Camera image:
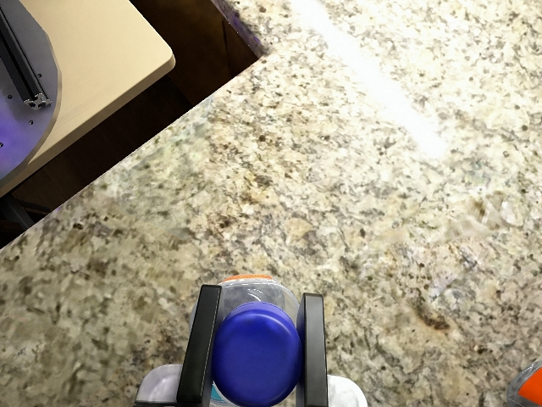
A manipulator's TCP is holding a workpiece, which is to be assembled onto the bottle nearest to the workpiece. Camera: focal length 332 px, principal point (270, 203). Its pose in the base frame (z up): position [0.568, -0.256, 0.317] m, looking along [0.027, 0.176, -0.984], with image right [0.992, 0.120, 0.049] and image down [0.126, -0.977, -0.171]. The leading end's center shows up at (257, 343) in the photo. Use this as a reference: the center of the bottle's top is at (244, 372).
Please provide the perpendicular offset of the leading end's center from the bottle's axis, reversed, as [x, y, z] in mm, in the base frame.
[-3.6, -12.8, 0.0]
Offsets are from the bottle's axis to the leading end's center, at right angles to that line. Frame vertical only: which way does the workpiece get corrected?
Toward the bottom
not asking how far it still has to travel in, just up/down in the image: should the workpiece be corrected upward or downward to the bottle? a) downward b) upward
a
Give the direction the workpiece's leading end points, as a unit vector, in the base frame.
[0.03, 0.00, -1.00]
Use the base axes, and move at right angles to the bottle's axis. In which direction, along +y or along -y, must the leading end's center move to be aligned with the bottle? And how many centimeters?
-y, 1.28 cm
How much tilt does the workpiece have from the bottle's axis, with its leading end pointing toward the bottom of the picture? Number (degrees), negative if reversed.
-0.1
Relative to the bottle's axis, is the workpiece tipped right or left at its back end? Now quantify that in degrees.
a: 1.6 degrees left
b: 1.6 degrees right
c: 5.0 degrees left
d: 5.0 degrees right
a
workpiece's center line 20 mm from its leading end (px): (256, 358)
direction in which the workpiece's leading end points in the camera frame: [-0.02, 0.17, 0.99]
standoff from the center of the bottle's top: 0.71 cm
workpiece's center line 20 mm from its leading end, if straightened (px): (258, 358)
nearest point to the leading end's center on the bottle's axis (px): (243, 378)
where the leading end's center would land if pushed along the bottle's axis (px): (257, 339)
